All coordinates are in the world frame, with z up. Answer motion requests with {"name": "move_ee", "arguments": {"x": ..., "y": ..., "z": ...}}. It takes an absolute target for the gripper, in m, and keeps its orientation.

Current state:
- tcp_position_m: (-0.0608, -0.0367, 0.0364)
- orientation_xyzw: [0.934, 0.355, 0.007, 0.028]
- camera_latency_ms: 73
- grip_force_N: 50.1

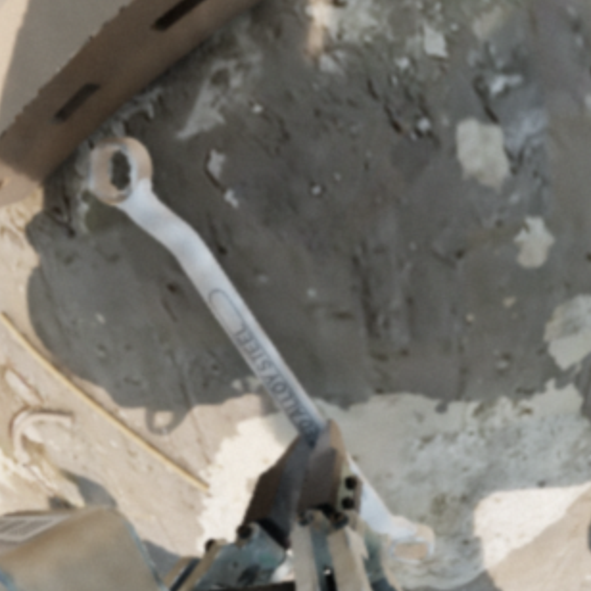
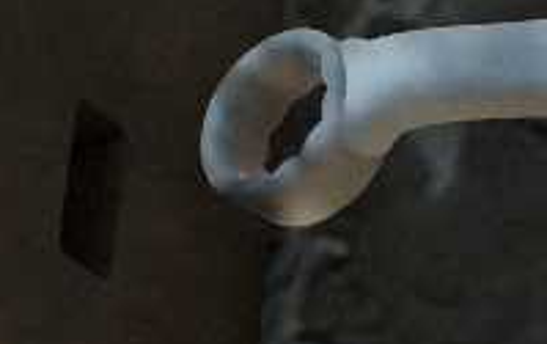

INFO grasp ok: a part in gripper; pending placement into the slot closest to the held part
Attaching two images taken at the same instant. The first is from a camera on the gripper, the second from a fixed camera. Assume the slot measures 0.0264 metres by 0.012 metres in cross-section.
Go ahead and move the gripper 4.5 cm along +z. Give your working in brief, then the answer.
Now at (-0.0608, -0.0367, 0.0364)
Move by (0.0000, 0.0000, 0.0450)
x: -0.0608 + 0.0000 = -0.0608
y: -0.0367 + 0.0000 = -0.0367
z: 0.0364 + 0.0450 = 0.0814
Answer: {"name": "move_ee", "arguments": {"x": -0.0608, "y": -0.0367, "z": 0.0814}}
